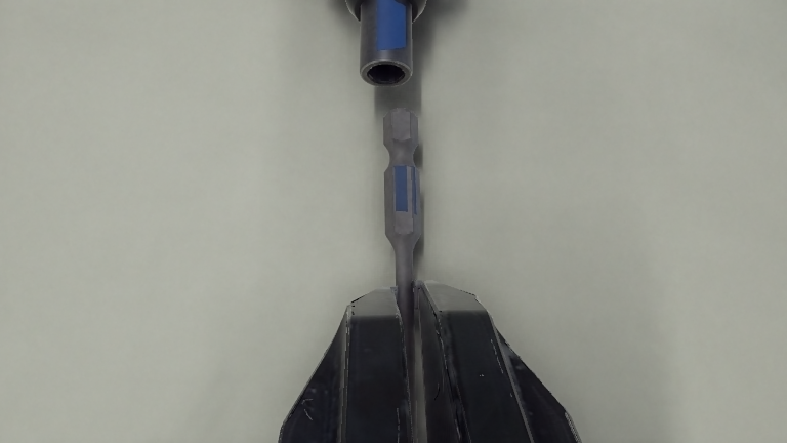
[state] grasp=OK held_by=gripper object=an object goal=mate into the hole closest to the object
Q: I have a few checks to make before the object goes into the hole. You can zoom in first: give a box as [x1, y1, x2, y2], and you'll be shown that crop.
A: [260, 50, 500, 290]
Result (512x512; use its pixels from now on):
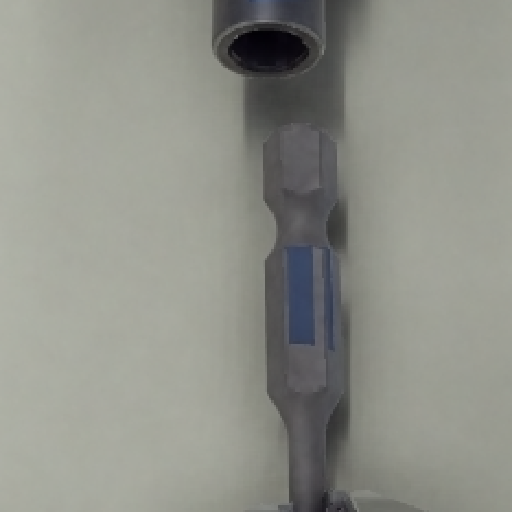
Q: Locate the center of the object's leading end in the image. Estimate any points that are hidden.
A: [299, 133]
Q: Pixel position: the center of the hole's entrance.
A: [268, 51]
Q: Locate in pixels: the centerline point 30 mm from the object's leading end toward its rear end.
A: [306, 443]
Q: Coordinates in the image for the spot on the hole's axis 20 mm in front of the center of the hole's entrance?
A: [268, 256]
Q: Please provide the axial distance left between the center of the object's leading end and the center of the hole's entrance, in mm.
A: 5 mm
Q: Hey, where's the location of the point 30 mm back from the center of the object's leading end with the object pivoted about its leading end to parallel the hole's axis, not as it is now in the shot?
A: [300, 439]
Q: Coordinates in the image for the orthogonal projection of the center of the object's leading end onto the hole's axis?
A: [268, 97]
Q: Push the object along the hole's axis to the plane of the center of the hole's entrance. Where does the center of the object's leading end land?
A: [298, 90]
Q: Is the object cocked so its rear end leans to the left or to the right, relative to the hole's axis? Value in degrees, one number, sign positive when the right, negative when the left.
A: 1
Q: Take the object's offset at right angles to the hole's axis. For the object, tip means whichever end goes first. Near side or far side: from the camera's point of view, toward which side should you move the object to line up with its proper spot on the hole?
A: Near side
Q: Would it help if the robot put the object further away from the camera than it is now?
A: No
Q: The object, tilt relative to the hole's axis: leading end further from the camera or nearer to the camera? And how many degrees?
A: Nearer, 4 deg
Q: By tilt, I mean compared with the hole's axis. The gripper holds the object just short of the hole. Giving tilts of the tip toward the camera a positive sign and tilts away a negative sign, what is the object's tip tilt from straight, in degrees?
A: +4°
